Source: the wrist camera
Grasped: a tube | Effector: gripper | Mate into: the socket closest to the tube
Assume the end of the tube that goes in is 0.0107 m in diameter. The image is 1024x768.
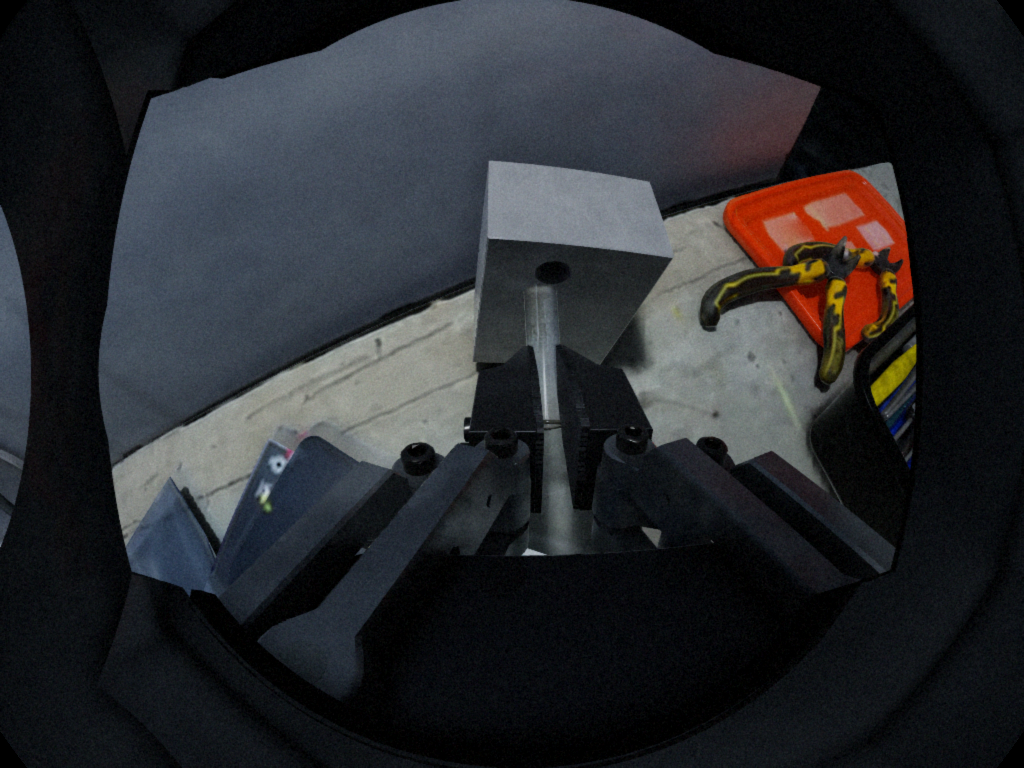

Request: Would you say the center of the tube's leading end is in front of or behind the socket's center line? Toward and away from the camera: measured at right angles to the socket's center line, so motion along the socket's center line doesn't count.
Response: Behind
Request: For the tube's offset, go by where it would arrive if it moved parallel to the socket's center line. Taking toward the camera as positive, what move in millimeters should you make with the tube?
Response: 8.0 mm
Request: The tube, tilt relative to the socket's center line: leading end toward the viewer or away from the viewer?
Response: Toward
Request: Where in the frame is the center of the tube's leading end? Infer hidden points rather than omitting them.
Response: (540, 291)
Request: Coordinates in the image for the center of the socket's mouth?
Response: (552, 272)
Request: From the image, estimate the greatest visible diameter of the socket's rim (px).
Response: 37 px
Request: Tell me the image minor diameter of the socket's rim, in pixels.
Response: 22 px
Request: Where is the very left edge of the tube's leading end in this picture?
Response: (523, 292)
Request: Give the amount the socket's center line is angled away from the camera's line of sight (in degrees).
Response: 52 deg
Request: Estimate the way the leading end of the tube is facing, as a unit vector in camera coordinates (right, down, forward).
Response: [-0.03, -0.96, 0.28]
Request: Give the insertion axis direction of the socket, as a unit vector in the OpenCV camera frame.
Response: [-0.02, -0.92, 0.40]
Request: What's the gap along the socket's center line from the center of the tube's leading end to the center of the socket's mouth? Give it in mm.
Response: 1.1 mm
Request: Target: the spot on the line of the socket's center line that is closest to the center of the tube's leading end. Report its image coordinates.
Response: (553, 275)
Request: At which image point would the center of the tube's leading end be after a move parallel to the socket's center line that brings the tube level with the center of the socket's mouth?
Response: (539, 289)
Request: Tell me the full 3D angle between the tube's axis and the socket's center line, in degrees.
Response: 7 deg
